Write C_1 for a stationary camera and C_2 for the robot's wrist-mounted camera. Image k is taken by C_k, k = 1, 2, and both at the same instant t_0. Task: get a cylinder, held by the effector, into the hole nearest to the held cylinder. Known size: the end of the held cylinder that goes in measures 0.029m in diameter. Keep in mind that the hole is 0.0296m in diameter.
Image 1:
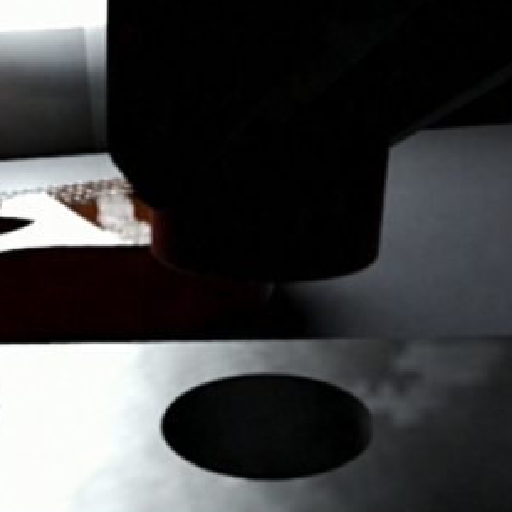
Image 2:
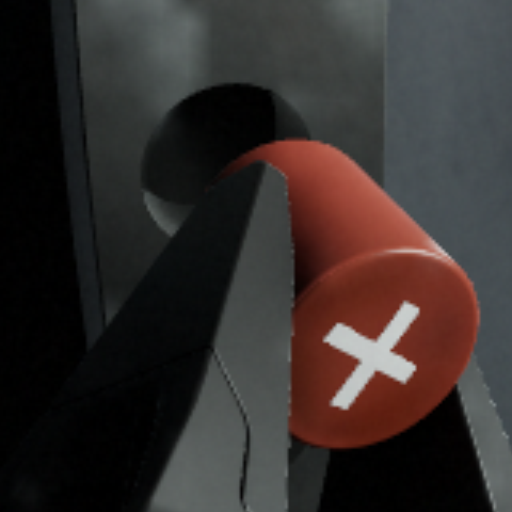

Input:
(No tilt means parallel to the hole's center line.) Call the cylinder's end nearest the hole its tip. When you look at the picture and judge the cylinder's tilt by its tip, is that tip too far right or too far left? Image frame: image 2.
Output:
The tip is too far left.
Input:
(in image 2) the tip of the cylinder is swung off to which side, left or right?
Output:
left
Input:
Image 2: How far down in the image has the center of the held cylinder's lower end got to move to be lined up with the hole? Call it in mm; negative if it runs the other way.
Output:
0.2
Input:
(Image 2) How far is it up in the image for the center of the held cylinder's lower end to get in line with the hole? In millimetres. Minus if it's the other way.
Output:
-0.2
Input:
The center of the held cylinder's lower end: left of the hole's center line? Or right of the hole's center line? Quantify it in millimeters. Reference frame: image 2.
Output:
Right, 0.6 mm
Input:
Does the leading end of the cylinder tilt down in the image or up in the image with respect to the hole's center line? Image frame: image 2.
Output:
Up
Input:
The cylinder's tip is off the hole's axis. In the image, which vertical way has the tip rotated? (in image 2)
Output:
Up
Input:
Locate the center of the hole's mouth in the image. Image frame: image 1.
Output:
[265, 419]
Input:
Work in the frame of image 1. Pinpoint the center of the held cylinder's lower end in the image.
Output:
[262, 254]
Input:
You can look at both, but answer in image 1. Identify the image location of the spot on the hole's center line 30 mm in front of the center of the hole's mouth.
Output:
[264, 208]
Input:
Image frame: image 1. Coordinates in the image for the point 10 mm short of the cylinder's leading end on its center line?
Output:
[266, 175]
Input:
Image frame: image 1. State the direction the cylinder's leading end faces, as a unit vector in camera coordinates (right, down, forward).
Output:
[0.00, 0.95, 0.33]
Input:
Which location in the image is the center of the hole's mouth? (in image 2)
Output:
[229, 170]
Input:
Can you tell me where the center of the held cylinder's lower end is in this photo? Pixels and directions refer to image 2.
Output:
[280, 230]
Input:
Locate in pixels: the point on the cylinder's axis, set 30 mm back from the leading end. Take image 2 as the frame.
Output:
[374, 345]
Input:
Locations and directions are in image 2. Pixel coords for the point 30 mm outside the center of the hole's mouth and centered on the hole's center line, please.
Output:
[290, 251]
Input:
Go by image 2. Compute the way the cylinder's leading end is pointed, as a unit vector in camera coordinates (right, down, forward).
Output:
[-0.42, -0.32, 0.85]
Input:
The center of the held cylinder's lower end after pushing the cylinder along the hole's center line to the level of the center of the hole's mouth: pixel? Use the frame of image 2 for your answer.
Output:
[232, 168]
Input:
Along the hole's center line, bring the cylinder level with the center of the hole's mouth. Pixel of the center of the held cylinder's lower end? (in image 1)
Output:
[263, 417]
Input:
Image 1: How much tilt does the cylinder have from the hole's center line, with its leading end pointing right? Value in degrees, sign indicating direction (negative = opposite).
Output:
-3
